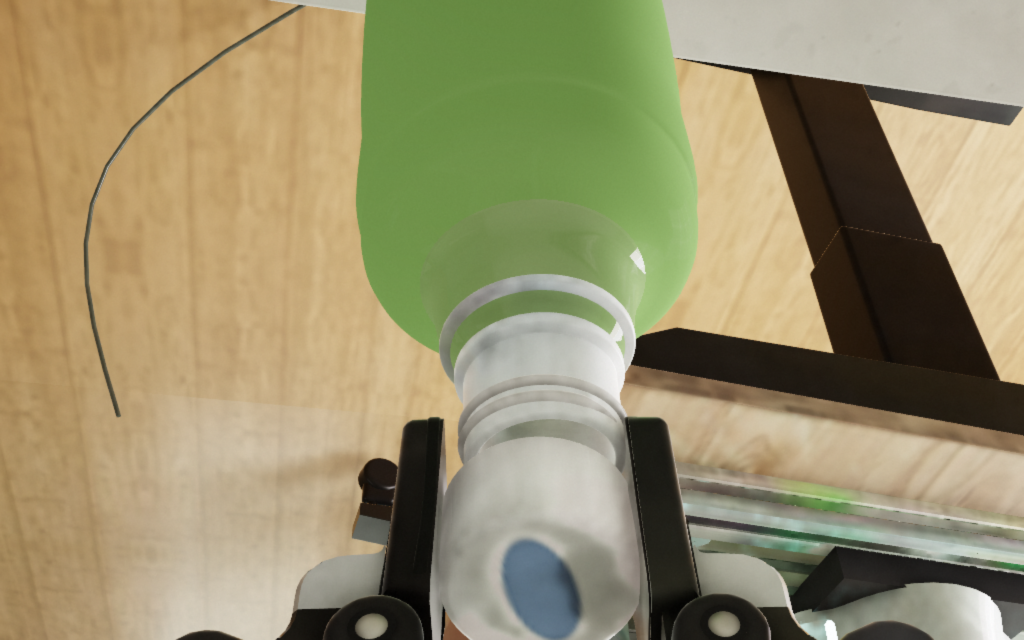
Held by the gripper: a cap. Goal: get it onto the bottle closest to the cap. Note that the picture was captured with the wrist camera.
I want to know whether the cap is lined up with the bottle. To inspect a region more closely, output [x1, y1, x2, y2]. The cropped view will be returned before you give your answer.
[380, 330, 680, 630]
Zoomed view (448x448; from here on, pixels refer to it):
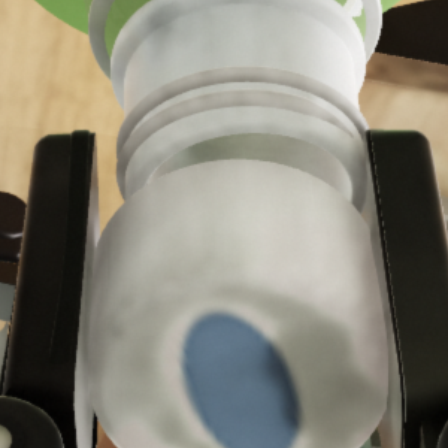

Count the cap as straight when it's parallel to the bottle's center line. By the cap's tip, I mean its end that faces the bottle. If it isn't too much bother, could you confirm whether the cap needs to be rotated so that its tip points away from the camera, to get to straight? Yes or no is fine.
No

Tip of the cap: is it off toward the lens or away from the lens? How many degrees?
Away from the lens, 15°

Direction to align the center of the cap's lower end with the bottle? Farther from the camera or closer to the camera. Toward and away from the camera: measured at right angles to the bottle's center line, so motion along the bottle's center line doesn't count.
Closer

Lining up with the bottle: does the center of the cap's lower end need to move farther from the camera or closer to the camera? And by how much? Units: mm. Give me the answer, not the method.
Closer, 4.4 mm

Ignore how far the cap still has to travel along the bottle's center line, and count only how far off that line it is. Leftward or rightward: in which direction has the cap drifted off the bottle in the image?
Leftward

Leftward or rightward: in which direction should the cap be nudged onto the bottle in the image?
Rightward

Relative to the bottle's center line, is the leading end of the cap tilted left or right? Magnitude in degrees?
0 degrees

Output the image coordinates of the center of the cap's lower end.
(235, 274)

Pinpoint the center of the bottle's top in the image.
(247, 201)

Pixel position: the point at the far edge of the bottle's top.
(251, 273)

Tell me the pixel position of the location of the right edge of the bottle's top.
(371, 195)

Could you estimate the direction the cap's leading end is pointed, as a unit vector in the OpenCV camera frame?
[-0.01, -0.50, 0.87]

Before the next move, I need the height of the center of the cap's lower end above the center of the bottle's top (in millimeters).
6.0 mm

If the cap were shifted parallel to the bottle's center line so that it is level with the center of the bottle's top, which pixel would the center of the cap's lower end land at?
(232, 227)

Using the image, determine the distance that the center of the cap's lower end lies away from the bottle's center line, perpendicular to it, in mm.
4.8 mm
